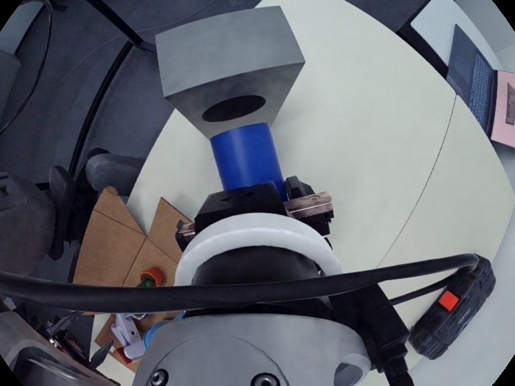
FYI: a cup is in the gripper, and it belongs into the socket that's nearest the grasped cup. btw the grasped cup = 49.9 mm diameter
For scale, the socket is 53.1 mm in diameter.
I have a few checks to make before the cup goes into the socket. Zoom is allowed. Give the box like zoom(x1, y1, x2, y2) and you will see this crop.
zoom(170, 70, 300, 200)
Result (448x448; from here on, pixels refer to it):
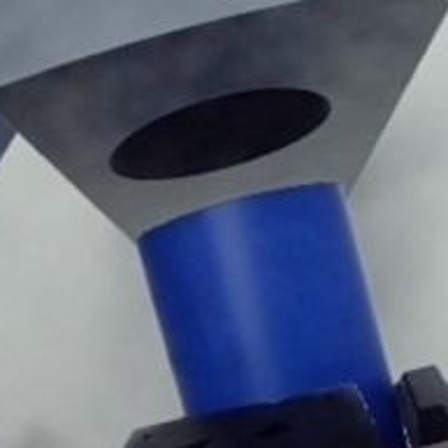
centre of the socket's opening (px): [221, 138]
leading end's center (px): [238, 213]
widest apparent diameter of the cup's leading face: 214 px
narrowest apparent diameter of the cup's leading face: 26 px
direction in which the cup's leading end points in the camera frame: [-0.25, -0.95, -0.18]
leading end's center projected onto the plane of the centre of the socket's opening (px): [219, 144]
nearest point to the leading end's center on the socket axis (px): [240, 208]

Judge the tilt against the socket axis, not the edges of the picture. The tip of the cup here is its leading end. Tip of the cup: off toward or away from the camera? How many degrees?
Toward, 5°

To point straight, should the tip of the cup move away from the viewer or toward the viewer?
away

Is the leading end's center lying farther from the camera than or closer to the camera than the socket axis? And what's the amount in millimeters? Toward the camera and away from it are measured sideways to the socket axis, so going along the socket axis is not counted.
farther, 4.6 mm

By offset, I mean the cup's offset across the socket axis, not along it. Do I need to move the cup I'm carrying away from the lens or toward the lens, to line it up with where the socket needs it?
I need to move it toward the lens.

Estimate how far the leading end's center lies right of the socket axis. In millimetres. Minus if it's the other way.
-0.8
